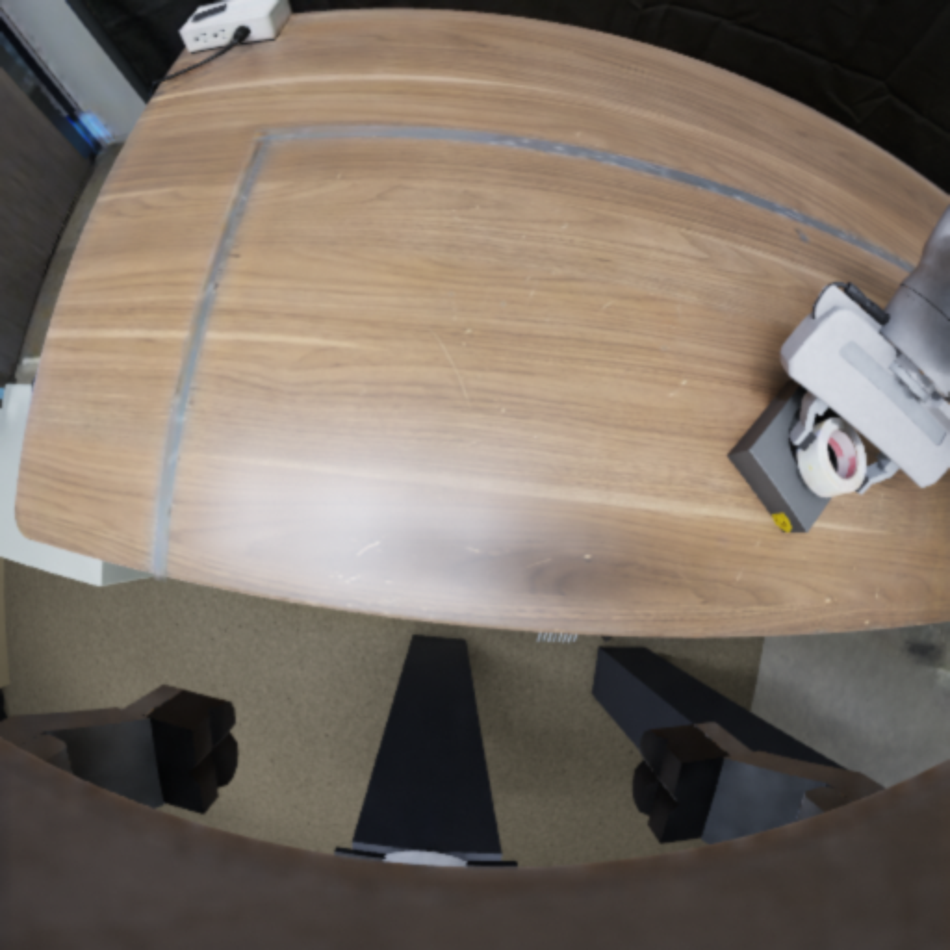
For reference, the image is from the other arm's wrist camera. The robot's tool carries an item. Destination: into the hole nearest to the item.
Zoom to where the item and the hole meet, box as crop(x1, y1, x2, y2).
crop(710, 350, 930, 570)
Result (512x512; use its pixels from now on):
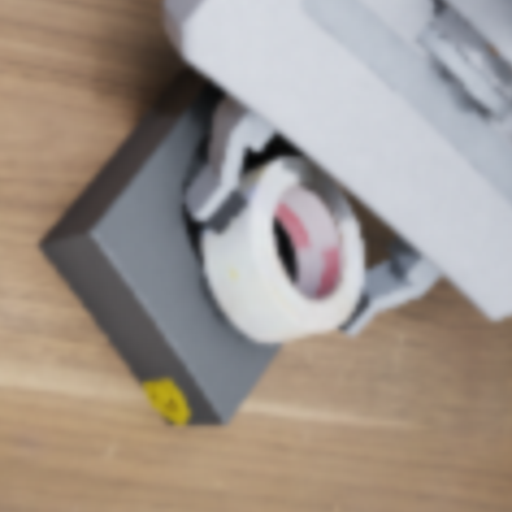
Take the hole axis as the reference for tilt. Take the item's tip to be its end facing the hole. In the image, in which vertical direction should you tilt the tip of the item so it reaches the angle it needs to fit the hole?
Up
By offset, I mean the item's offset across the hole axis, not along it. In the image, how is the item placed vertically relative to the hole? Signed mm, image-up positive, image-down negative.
-19.3 mm
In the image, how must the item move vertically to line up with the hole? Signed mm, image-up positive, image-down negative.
+19.3 mm
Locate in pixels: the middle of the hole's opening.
(246, 212)
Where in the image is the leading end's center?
(261, 260)
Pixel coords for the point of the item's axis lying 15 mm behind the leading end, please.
(286, 251)
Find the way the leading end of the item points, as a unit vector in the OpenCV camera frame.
[-0.09, 0.20, 0.98]
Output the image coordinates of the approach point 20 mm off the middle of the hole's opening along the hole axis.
(279, 205)
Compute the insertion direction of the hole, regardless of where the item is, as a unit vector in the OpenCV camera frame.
[-0.06, 0.09, 0.99]
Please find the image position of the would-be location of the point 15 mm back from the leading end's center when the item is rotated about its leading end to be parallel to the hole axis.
(286, 256)
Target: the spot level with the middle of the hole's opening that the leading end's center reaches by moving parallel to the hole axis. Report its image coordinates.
(253, 261)
